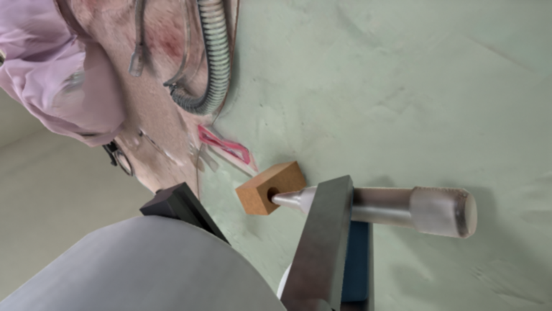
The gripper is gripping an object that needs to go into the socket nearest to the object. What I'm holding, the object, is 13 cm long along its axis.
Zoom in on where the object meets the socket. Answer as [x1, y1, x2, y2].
[230, 160, 330, 260]
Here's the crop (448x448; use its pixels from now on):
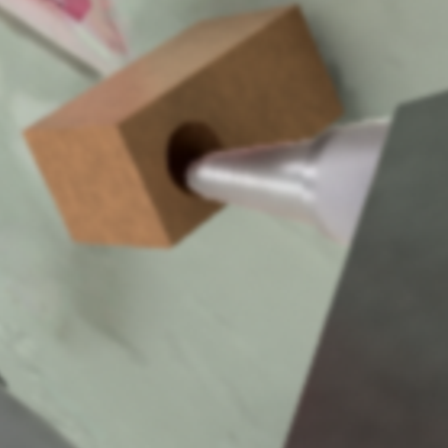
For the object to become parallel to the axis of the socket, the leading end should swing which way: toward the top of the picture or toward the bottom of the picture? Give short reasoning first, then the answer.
Leading end at [197, 175]
30 mm back along its center line: [317, 185]
If it were straight, that would be at [315, 174]
The difference has a component of 10.3 px toward the bottom of the picture
At about 6.53 px/mm, that's 10.3 / 6.53 = 1.6 mm
Its rear end leans asin(1.6 / 30) = 3° that way, so its leading end points toward the top of the picture
So: Down
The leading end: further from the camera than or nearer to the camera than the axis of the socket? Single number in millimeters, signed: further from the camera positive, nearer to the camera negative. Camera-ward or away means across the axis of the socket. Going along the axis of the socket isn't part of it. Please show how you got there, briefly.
Leading end at [197, 175], socket at [195, 158]
Gap along the axis ≈ 1.2 mm
Pushed straight in, it lands at [192, 175]
Its miss has a component of 2.9 px nearer to the camera
Scale that way ≈ 4.51 px/mm
Offset = 2.9 / 4.51 = 0.6 mm
So: -0.6
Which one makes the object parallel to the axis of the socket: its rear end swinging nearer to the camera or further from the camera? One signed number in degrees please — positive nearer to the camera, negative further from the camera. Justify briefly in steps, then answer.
If it were straight, the object would be seen about 38° from end-on
It's seen about 39° from end-on
Its rear end leans 39 - 38 = 1° further from the camera, so its leading end points nearer to the camera
So: +1
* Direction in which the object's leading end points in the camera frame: [-0.63, 0.08, 0.77]
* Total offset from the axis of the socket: 3.1 mm
